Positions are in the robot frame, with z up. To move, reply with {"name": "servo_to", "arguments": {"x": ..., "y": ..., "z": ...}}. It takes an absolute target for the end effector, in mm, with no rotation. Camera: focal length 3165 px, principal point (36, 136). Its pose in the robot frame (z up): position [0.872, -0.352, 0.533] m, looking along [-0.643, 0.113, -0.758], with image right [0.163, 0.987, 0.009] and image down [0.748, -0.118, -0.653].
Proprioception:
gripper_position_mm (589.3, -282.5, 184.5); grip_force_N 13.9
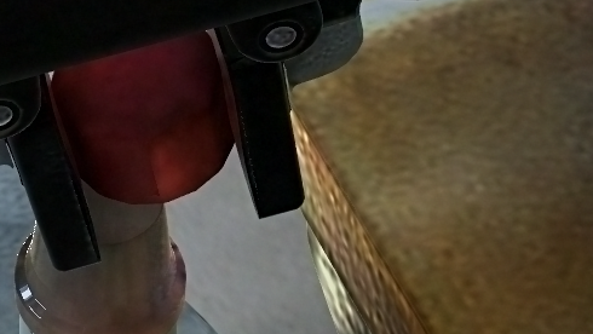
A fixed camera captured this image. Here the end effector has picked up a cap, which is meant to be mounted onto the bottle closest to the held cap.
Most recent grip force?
13.9 N
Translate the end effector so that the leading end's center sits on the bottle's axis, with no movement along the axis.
{"name": "servo_to", "arguments": {"x": 585.0, "y": -288.4, "z": 184.5}}
